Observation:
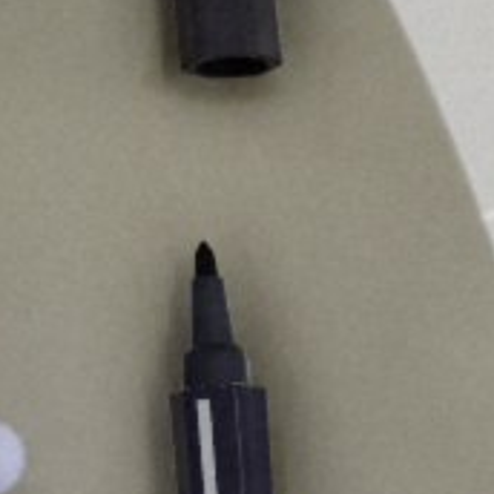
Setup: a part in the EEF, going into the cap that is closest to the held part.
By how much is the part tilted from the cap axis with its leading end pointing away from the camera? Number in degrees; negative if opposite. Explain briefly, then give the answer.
If it were straight, the part would be seen about 84° from end-on
It's seen about 77° from end-on
Its tail end leans 84 - 77 = 7° toward the camera, so its leading end points away from the camera
Answer: 7

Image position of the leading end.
(202, 241)

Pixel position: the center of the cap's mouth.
(231, 67)

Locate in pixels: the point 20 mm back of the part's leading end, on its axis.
(218, 409)

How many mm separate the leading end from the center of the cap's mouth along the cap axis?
21.3 mm

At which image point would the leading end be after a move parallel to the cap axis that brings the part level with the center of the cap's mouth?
(186, 69)

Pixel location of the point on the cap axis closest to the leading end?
(247, 238)
